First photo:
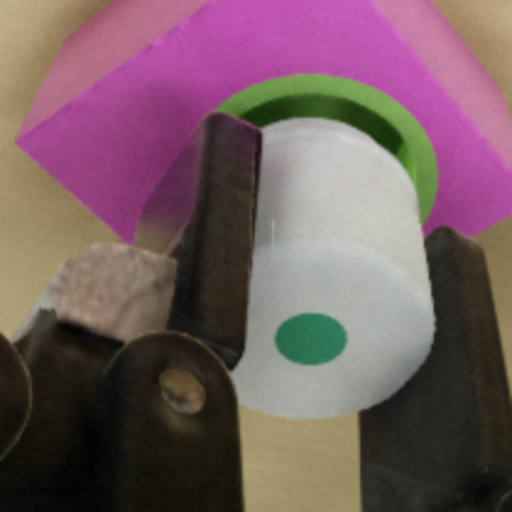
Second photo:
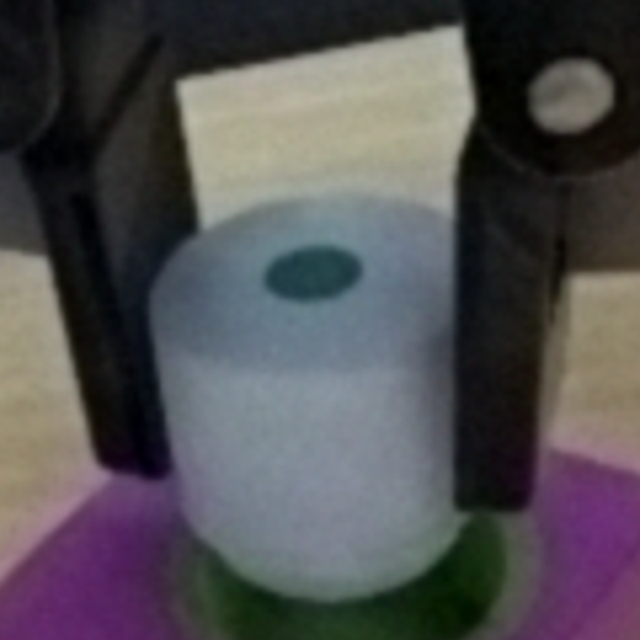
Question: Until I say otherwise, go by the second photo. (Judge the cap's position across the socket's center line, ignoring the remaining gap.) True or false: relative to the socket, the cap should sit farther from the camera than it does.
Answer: False
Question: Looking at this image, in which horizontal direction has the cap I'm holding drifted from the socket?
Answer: To the left.
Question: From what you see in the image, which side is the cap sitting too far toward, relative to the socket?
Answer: The left
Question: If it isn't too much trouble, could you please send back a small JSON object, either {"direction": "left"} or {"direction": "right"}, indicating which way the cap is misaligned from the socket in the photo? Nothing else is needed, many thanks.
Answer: {"direction": "left"}
